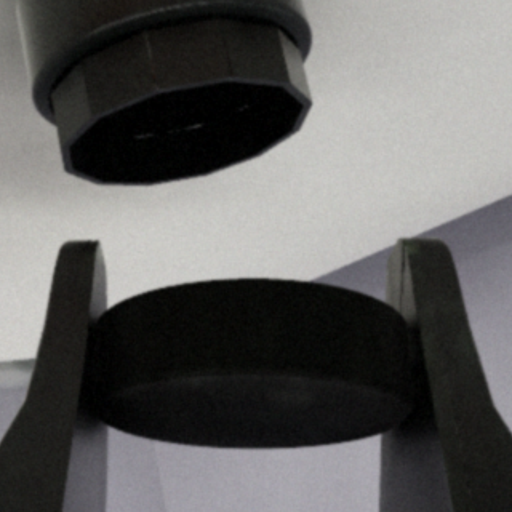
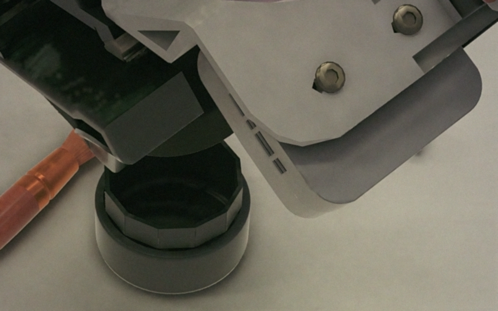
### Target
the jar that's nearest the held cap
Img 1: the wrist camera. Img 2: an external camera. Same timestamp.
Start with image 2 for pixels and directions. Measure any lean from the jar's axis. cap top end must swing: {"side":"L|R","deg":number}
{"side":"R","deg":16}

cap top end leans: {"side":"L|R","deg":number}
{"side":"L","deg":16}

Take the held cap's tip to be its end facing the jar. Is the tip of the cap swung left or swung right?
It's swung right.

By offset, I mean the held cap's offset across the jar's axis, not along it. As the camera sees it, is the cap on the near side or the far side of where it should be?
the far side

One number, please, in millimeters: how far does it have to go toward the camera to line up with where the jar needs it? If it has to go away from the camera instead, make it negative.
+2 mm

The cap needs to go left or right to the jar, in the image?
Left
